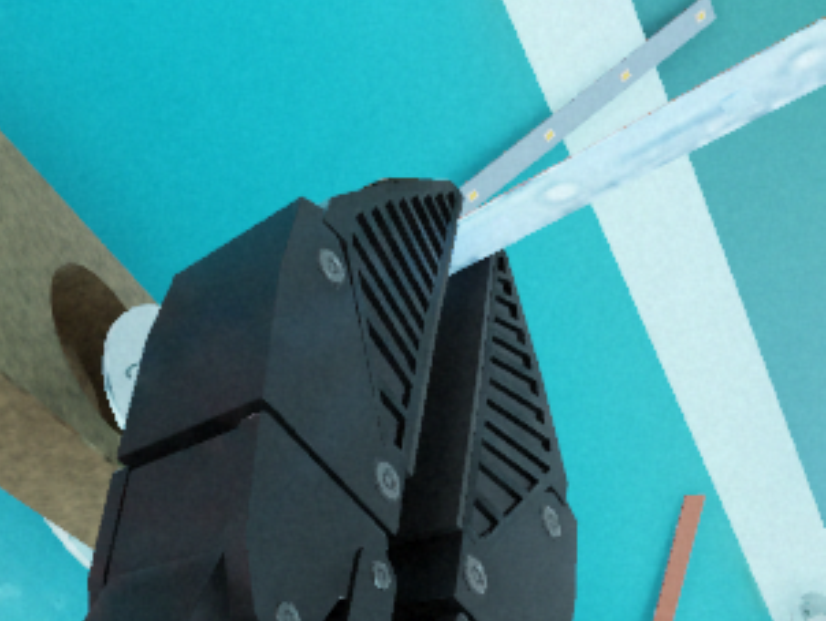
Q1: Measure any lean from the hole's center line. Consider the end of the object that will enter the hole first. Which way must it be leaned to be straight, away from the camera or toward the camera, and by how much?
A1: Toward the camera, 18°
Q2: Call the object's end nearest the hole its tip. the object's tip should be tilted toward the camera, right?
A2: yes
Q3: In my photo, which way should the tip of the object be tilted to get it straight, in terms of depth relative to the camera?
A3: Toward the camera
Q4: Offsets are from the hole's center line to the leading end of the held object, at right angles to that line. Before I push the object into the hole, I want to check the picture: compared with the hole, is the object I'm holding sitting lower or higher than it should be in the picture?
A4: lower
